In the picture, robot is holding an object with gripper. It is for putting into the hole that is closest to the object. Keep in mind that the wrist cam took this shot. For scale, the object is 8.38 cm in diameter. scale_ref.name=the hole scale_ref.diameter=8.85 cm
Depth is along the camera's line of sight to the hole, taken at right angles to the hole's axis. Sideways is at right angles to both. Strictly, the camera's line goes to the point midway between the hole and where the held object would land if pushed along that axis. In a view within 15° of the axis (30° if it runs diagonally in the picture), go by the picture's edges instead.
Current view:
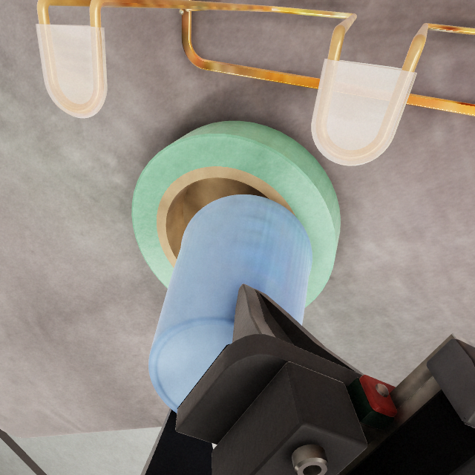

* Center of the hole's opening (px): x=226, y=240
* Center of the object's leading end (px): x=245, y=257
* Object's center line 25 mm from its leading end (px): x=241, y=276
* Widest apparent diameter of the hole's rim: 133 px
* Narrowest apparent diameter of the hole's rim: 108 px
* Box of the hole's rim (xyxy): [165, 177, 291, 294]
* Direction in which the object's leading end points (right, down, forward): [0.12, -0.39, 0.91]
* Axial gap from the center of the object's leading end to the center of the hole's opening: 0.010 m
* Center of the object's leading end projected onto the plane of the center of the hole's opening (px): x=249, y=249
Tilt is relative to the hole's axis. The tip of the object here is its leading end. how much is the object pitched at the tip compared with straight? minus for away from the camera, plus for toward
-11.4°
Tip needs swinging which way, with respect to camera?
Toward the camera.
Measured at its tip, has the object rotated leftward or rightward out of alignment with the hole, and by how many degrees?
Leftward, 6.6°
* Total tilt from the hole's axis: 13.1°
